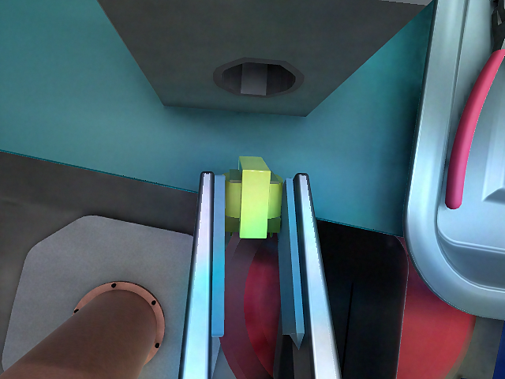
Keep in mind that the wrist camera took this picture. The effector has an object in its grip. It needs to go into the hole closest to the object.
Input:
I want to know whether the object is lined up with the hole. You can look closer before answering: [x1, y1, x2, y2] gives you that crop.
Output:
[120, 30, 410, 320]
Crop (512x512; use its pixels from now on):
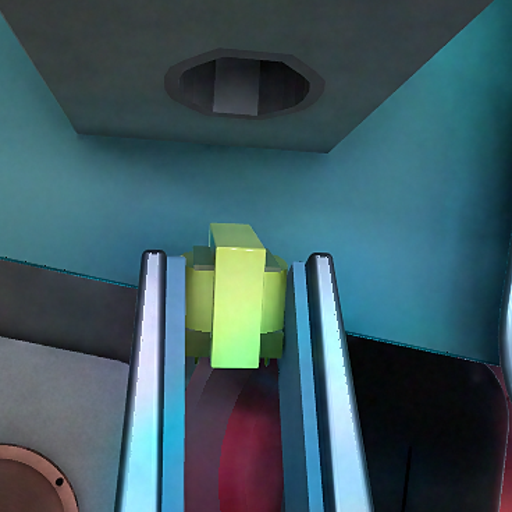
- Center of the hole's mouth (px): (243, 90)
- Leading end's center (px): (234, 234)
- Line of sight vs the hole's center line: 72 degrees
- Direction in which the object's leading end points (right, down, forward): [0.05, -0.97, -0.24]
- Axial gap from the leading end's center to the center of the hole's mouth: 25 mm
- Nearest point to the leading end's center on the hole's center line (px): (235, 232)
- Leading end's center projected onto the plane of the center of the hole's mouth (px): (242, 94)
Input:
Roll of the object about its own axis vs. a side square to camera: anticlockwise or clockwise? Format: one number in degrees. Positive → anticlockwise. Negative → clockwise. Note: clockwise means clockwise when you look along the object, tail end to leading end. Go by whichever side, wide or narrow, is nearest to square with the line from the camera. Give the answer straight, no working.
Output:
-5
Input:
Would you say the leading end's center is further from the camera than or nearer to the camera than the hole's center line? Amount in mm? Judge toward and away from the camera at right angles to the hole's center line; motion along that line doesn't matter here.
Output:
Further, 2 mm
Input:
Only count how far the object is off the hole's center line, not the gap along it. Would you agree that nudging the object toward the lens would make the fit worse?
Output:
No
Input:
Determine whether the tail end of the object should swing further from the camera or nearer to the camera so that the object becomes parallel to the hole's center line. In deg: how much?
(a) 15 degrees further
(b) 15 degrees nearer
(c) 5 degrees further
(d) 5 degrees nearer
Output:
b
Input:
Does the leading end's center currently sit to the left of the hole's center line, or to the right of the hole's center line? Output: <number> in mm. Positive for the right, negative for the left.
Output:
0
